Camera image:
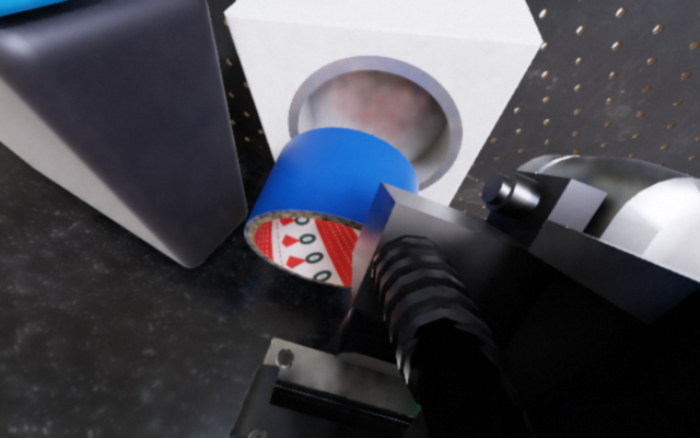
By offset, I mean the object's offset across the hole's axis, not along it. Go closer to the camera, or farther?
Closer.
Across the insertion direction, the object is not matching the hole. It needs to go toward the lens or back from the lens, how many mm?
Toward the lens, 18.6 mm.
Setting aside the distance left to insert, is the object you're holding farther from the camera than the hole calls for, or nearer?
Farther
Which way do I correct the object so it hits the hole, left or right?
right
